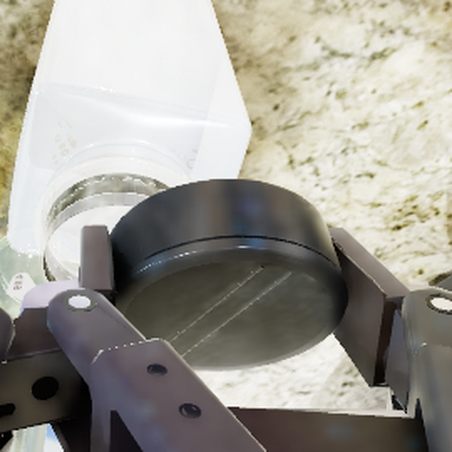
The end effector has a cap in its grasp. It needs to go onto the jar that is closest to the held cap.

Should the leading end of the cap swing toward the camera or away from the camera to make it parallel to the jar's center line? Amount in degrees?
away, 12°
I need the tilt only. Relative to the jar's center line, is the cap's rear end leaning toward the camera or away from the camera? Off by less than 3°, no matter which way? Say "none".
away
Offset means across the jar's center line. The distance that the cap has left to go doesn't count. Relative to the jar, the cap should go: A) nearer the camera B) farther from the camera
B
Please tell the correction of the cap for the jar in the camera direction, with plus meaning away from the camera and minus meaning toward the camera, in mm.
+20.4 mm
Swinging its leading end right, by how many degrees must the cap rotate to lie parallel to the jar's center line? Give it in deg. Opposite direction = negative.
1
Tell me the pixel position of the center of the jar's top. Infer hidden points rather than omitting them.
[120, 266]
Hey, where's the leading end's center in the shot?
[213, 249]
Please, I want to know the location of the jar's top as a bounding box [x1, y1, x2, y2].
[38, 201, 203, 323]
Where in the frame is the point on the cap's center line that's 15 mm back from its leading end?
[223, 302]
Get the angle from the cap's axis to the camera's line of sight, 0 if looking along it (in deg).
55°
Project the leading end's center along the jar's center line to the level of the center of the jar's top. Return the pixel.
[206, 207]
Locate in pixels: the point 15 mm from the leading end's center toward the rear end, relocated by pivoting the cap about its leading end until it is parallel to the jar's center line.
[221, 293]
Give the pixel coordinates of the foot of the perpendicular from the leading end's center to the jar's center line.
[119, 309]
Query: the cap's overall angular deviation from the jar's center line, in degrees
12°
